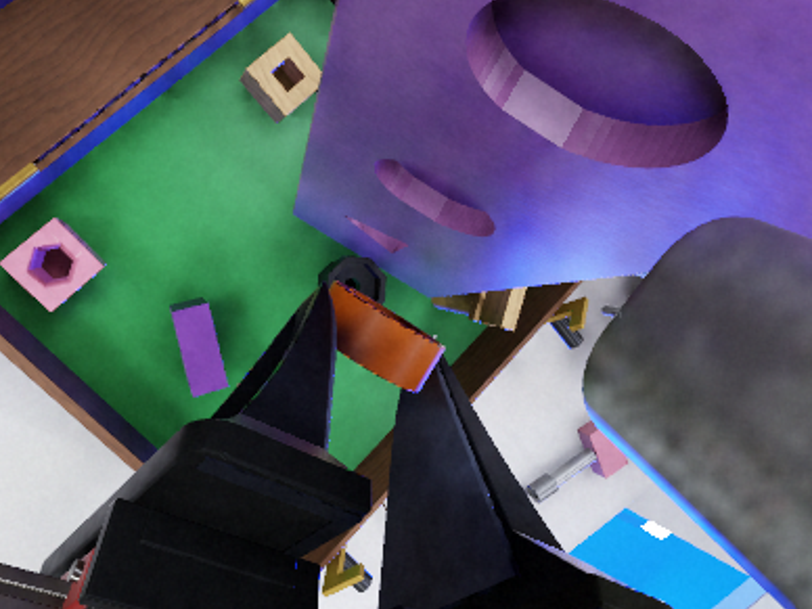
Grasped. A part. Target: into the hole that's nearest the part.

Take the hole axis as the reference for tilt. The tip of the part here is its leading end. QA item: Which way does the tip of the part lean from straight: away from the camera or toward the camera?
The tip leans 9° toward the camera.
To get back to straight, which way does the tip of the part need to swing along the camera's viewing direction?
Away from the camera
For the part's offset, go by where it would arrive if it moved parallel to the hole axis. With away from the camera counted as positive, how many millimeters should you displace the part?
-4.3 mm
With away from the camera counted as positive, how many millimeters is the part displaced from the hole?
4.3 mm
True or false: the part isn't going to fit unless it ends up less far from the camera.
True
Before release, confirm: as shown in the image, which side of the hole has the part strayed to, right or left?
Right
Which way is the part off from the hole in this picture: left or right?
right
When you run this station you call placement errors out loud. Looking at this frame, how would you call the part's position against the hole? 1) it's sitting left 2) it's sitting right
2
